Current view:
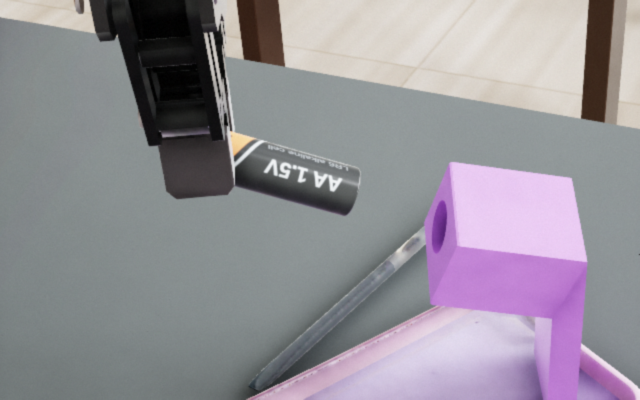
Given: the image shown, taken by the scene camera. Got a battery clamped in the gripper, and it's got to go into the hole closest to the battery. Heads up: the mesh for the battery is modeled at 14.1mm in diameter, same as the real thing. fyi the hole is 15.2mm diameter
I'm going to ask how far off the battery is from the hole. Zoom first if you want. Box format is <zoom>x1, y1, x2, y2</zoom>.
<zoom>200, 60, 520, 380</zoom>
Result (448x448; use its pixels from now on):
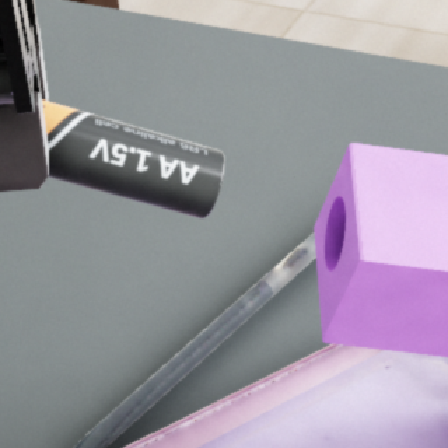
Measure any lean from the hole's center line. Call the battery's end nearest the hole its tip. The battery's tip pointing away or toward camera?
away
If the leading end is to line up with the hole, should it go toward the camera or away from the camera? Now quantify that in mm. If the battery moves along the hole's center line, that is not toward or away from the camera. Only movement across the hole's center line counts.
0.9 mm toward
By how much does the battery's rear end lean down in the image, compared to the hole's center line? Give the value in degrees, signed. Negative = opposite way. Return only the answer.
-8
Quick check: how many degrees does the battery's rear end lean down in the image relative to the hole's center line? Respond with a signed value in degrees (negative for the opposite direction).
-8
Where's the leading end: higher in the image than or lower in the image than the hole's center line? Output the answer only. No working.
higher
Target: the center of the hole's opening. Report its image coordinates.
[334, 233]
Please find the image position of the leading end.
[214, 185]
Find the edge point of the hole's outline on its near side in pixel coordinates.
[344, 235]
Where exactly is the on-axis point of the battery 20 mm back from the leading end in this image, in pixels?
[119, 158]
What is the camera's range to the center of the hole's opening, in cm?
32.2 cm
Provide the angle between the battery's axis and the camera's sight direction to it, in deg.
74
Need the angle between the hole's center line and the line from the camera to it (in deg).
75
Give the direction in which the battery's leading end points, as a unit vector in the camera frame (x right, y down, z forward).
[0.94, 0.26, 0.24]
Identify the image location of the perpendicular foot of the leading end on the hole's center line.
[210, 218]
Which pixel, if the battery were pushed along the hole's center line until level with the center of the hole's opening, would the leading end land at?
[337, 201]
